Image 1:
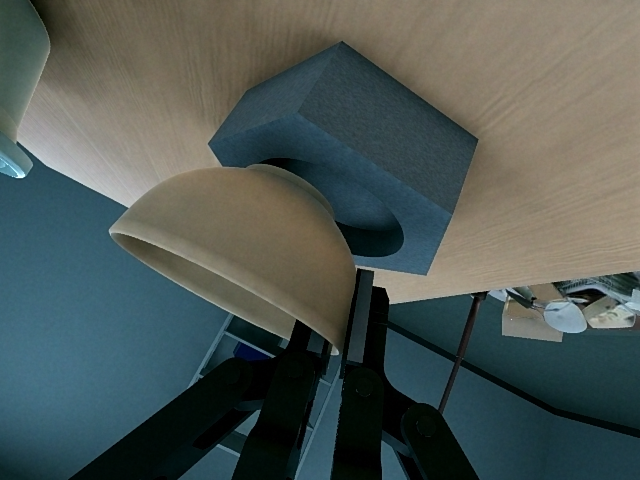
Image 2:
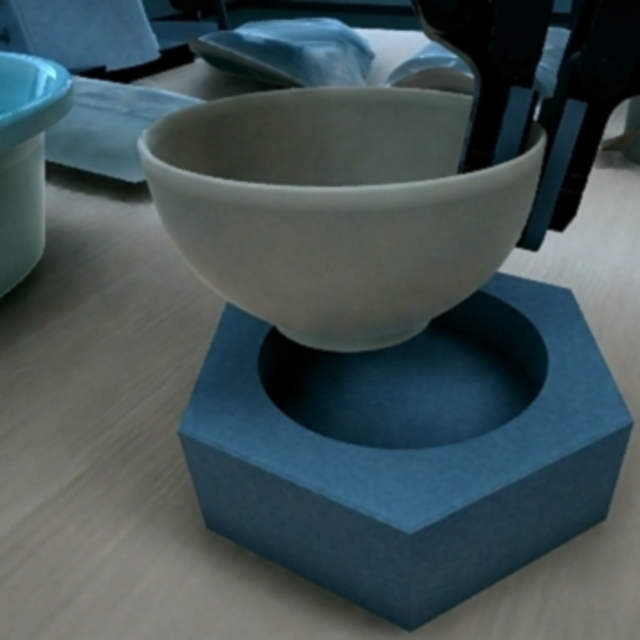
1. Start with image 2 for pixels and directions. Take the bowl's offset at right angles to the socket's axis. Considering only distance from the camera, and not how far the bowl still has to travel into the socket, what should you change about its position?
Move it closer to the camera

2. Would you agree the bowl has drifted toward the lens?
No

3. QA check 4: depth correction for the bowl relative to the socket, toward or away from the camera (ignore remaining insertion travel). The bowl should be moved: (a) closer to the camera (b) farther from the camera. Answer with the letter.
a

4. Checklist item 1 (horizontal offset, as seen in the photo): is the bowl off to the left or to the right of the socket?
Left

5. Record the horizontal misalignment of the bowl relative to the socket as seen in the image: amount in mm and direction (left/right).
14.0 mm left

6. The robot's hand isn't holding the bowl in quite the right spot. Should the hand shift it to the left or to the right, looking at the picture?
It should shift it to the right.

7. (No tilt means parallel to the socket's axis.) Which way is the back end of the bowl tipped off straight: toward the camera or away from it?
The back end is tipped away from the camera.

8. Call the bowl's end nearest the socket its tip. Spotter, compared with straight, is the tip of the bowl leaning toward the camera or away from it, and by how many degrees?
Toward the camera, 2.6°
